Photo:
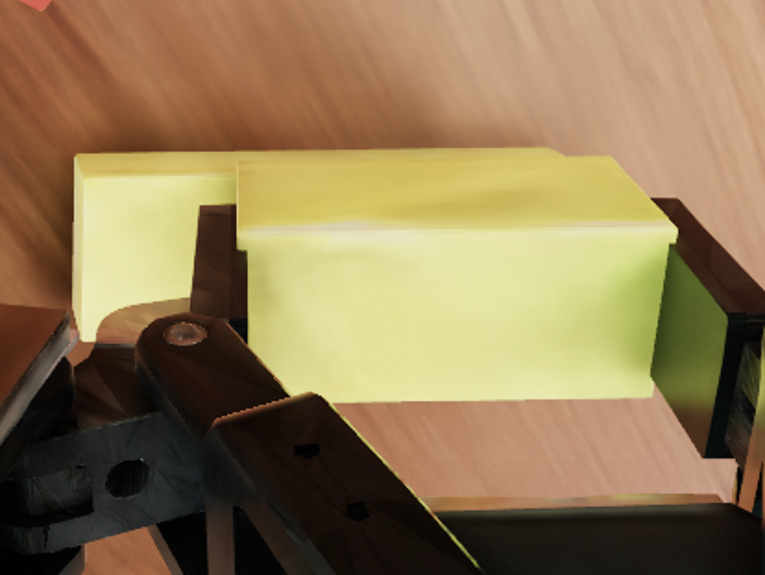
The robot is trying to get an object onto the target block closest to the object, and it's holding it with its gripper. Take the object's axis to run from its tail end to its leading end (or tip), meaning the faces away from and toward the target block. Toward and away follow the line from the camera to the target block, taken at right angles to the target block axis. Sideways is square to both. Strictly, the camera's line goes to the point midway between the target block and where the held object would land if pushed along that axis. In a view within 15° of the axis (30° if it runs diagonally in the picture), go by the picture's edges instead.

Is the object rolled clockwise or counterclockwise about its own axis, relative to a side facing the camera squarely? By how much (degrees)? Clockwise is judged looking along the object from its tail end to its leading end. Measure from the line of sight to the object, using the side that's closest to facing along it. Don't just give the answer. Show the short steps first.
Across its leading end, its midline runs from (238, 237) to (602, 231)
Square to the camera, that would run from (250, 292) to (597, 173)
So it's rolled about 20° clockwise
Final answer: clockwise, 20°

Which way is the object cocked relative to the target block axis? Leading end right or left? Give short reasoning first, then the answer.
Leading end at (420, 234)
20 mm back along its center line: (440, 292)
If it were straight, that would be at (472, 285)
The difference has a component of 28.3 px left
At about 6.76 px/mm, that's 28.3 / 6.76 = 4.2 mm
Its tail end leans asin(4.2 / 20) = 12° that way, so its leading end points right
Final answer: right

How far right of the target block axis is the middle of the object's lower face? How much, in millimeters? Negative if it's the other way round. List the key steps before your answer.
Leading end at (420, 234), target block at (343, 253)
Gap along the axis ≈ 8.6 mm
Pushed straight on, it lands at (400, 215)
Its miss has a component of 67.2 px right
Scale that way ≈ 5.82 px/mm
Offset = 67.2 / 5.82 = 11.5 mm
Final answer: +11.5

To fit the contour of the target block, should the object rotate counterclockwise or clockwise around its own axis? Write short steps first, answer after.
Across its leading end, its midline runs from (238, 237) to (602, 231)
Matched to the target block, that would run from (238, 222) to (599, 246)
So it's rolled about 5° counterclockwise
Final answer: clockwise

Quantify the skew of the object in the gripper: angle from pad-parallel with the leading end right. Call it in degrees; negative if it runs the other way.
0
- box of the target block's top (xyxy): [79, 167, 590, 345]
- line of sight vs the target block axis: 31°
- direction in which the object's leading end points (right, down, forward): [0.00, -0.39, 0.92]
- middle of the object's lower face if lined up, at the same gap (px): (360, 273)
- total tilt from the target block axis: 14°
